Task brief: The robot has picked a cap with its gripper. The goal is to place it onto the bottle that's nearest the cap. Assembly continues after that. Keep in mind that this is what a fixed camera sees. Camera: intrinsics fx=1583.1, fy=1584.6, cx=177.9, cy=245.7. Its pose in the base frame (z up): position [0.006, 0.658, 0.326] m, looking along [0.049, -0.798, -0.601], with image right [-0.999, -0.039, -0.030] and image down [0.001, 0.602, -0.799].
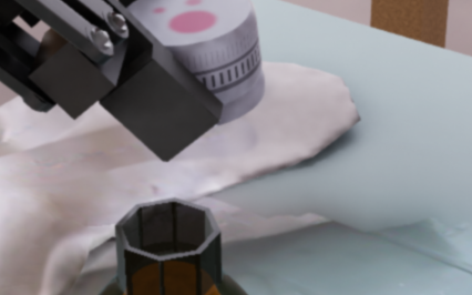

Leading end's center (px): [195, 94]
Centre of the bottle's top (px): [166, 228]
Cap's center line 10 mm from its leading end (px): [189, 51]
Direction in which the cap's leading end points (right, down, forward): [0.12, 0.81, 0.57]
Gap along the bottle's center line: 36 mm
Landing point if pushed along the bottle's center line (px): [199, 235]
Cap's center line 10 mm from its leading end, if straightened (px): [194, 51]
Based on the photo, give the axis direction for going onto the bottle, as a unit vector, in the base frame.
[0.00, 0.00, -1.00]
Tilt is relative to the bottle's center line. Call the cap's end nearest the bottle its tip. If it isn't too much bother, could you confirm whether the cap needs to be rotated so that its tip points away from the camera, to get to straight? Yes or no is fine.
Yes
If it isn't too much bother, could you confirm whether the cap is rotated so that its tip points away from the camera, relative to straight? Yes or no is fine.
No
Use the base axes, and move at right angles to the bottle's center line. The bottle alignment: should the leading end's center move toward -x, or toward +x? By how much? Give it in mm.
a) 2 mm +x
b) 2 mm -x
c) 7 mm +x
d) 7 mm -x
c
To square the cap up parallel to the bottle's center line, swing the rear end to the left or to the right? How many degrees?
5.3 deg right
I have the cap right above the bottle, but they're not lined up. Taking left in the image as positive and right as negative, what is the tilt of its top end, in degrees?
5.3°
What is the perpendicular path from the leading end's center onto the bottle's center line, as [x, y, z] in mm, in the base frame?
[7.3, -2.5, 0.0]
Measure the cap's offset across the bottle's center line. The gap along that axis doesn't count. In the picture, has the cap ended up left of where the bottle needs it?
No
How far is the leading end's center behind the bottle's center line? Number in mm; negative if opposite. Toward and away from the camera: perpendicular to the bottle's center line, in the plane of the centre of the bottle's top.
-3
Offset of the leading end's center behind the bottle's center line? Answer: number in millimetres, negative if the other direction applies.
-3
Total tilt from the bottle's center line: 5.8 deg
